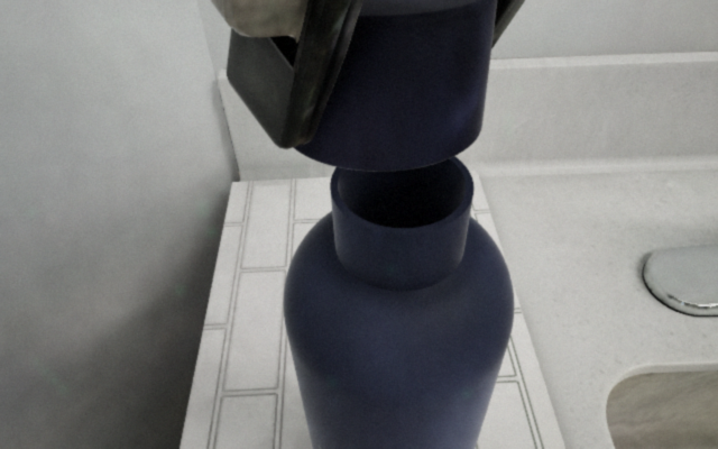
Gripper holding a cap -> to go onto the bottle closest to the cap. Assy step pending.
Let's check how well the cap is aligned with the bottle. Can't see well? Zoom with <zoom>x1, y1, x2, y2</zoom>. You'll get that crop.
<zoom>160, 0, 580, 420</zoom>
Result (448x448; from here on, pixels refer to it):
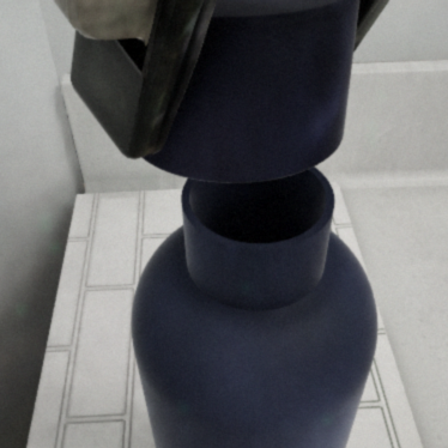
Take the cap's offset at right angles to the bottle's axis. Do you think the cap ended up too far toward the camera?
Yes
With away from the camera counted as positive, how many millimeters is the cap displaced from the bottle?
-7.4 mm
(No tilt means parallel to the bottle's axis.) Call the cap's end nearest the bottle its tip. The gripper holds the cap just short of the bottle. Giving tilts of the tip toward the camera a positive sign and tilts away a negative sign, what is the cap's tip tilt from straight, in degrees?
+9°
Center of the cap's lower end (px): (235,131)
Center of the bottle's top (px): (257,194)
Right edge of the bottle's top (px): (335,196)
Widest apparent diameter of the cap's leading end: 214 px
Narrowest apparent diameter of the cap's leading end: 93 px
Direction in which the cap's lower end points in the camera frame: [0.03, 0.81, 0.59]
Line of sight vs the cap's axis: 65°
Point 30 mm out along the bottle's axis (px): (261,81)
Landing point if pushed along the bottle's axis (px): (235,215)
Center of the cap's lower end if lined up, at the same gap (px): (260,111)
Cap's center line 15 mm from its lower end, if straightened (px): (235,62)
